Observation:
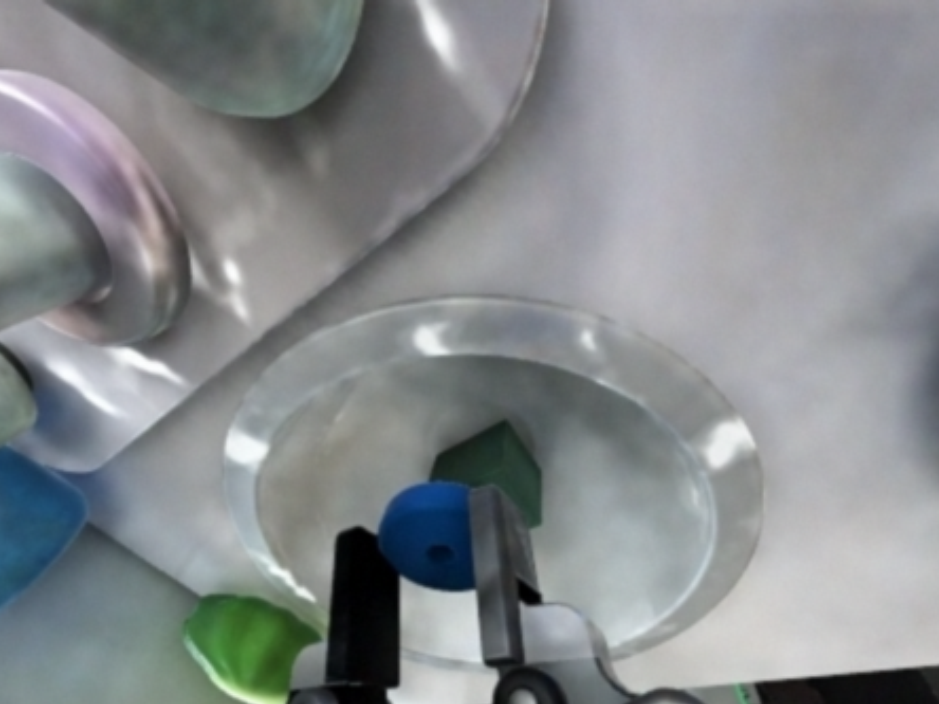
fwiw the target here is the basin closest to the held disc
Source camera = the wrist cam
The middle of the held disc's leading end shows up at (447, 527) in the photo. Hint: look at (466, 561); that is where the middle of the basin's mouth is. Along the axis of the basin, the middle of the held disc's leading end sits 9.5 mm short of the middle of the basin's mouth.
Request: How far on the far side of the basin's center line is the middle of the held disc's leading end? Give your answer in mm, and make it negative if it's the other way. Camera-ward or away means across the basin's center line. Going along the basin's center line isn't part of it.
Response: -25.5

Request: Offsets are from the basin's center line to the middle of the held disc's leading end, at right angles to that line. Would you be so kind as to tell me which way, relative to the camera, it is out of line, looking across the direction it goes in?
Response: Toward the camera

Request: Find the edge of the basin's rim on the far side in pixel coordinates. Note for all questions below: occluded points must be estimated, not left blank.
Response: (449, 659)

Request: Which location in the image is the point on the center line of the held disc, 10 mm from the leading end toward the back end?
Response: (441, 555)

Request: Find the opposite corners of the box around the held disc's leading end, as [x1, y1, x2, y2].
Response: [385, 478, 512, 567]

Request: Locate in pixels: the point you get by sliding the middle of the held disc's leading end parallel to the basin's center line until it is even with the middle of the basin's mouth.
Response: (451, 504)

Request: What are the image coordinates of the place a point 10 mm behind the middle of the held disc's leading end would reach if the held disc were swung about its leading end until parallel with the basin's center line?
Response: (442, 554)

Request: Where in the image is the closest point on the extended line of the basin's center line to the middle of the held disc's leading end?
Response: (463, 584)

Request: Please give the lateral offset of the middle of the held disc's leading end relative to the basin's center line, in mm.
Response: 26.5
